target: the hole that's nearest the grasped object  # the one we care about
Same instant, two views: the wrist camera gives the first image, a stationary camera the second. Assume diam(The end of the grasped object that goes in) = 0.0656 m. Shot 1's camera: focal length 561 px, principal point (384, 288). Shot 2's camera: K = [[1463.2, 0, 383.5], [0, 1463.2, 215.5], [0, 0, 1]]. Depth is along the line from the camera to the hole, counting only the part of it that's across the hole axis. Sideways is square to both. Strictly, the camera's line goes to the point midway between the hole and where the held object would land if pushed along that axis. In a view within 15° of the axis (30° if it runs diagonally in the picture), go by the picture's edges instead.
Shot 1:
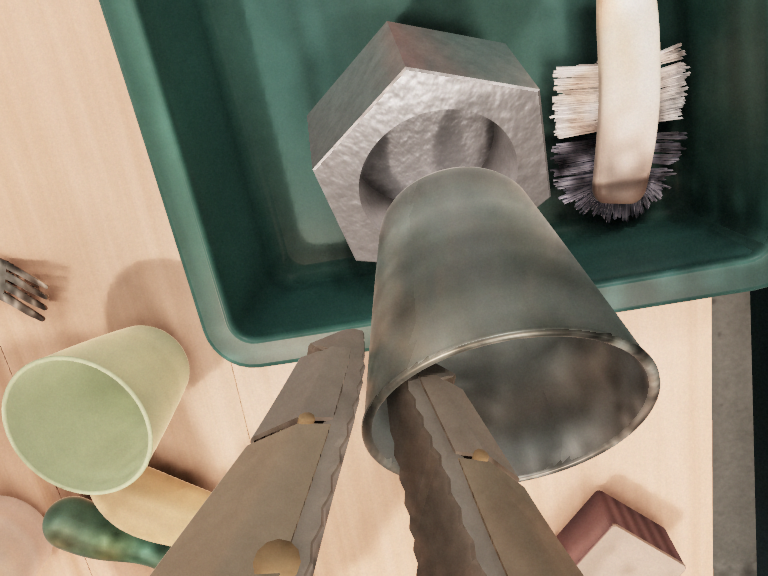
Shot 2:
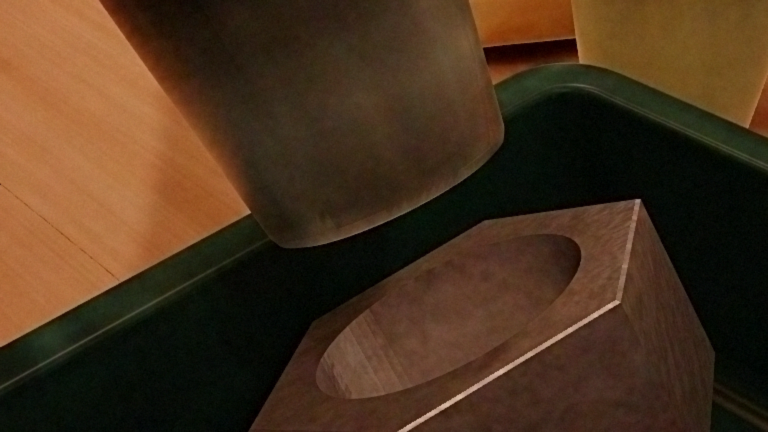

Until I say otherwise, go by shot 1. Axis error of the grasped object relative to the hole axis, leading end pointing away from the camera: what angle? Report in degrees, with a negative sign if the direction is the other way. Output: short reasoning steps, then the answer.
If it were straight, the grasped object would be seen about 42° from end-on
It's seen about 42° from end-on
Its rear end leans 42 - 42 = 0°
=> 0
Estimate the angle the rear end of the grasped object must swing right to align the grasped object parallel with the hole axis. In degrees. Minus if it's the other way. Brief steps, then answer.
Leading end at (455, 226)
50 mm back along its center line: (484, 334)
If it were straight, that would be at (494, 330)
The difference has a component of 10.6 px left
At about 3.33 px/mm, that's 10.6 / 3.33 = 3.2 mm
Its rear end leans asin(3.2 / 50) = 4° that way, so its leading end points right
=> 4
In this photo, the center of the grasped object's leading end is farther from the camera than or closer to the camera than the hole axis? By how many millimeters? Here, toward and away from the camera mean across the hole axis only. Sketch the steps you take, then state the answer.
Shot 1: leading end at (455, 226), hole at (438, 184)
Shot 2: leading end at (391, 191), hole at (446, 312)
Let g be the gap along the axis, d the offset away from shot 1's camera, and s the offset to the right in shot 1
s ≈ 0.1 mm
In shot 1 it looks 16.5 mm out along the axis: 0.61 g + 0.8 d = 16.5
In shot 2 it looks 28.6 mm out along the axis: 0.94 g + 0.26 d - 0.22 s = 28.6
Solving: g = 31.4 mm, d = -3.3 mm
=> closer, 3.3 mm
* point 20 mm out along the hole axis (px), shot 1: (450, 214)
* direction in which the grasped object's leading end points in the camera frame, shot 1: [-0.09, -0.73, 0.68]
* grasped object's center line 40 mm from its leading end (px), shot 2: (310, 24)
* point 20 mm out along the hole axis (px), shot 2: (405, 236)
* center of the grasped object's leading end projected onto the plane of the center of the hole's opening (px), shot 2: (455, 311)
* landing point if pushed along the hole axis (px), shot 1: (437, 178)
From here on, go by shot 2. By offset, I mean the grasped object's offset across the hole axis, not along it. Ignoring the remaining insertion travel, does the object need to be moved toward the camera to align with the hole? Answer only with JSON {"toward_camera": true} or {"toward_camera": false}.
{"toward_camera": false}
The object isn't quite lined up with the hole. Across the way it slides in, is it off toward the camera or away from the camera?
toward
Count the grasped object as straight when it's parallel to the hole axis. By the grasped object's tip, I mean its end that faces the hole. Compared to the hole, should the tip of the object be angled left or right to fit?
Right.
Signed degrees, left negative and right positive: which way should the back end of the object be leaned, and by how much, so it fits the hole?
-2°
